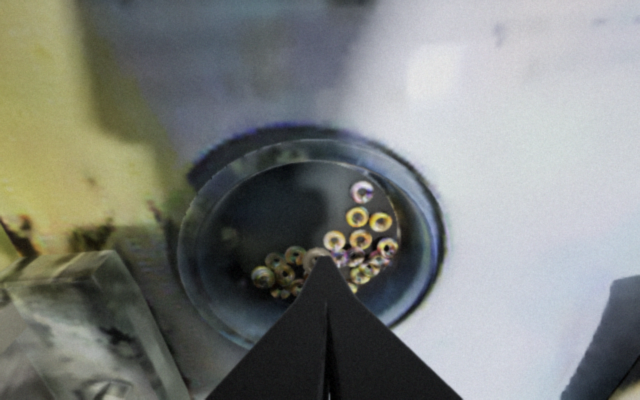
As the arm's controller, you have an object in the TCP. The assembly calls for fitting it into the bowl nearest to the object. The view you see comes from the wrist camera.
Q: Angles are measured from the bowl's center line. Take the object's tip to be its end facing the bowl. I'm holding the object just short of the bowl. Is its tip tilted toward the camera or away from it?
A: Away from the camera.
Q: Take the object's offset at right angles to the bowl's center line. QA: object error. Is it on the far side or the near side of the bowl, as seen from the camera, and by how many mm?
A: Near side, 18.4 mm
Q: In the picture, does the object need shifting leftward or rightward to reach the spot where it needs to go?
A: It needs shifting leftward.
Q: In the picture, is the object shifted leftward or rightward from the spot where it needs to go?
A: It's shifted rightward.
